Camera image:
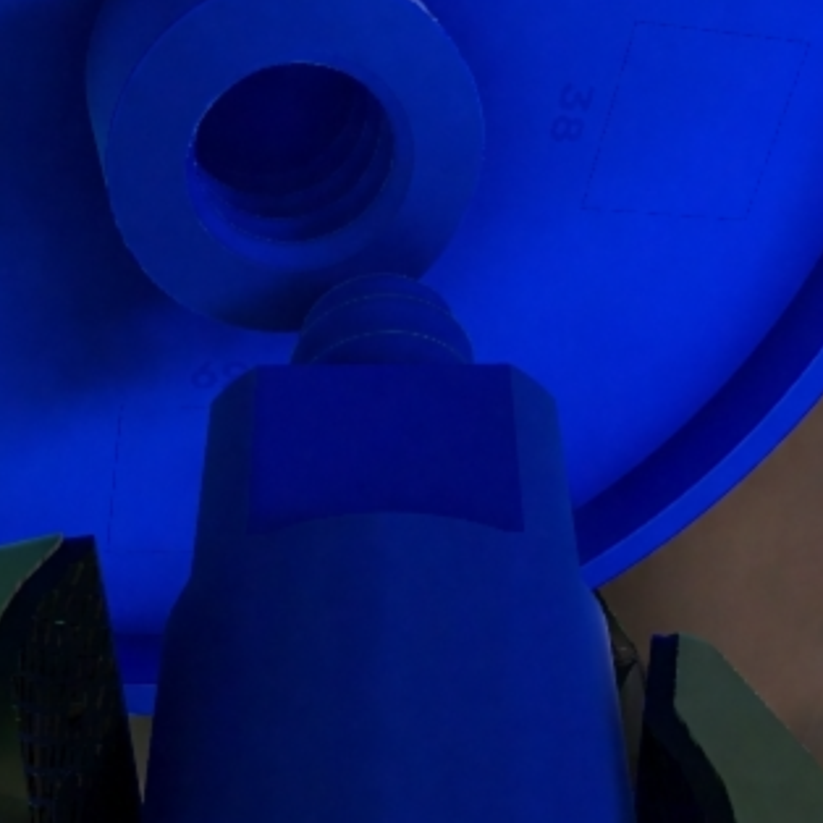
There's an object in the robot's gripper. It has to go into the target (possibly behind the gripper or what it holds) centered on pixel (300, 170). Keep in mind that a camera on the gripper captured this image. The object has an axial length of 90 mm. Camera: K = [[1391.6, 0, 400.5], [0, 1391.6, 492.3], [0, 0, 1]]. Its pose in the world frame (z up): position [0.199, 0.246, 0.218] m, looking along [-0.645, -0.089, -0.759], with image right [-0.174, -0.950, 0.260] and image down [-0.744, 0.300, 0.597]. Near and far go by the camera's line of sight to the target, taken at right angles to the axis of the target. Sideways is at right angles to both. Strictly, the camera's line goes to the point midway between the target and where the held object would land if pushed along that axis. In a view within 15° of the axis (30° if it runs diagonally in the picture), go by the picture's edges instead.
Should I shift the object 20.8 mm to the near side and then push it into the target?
Not yet. Swing the object's back end 16.3 deg right and 3.6 deg to the near side, pivoting on its leading end. Then make that move, and push it straight in.
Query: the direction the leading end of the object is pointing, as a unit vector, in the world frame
[0.11, -0.26, -0.96]
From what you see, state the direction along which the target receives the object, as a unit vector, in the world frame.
[0.00, 0.00, -1.00]
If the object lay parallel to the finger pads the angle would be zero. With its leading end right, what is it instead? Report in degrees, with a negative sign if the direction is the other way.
+0.6
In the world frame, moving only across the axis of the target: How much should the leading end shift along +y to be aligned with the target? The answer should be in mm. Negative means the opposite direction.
+4.7
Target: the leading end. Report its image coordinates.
(382, 324)
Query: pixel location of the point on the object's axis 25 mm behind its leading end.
(384, 474)
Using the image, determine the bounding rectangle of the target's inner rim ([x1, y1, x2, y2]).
[188, 58, 410, 271]
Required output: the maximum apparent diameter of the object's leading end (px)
147
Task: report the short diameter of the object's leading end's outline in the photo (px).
112
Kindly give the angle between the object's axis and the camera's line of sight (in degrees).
40.5
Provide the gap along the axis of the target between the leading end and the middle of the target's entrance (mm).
4.1
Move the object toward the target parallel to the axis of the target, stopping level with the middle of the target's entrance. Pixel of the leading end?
(373, 307)
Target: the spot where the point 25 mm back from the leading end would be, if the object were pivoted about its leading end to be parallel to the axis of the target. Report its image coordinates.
(440, 442)
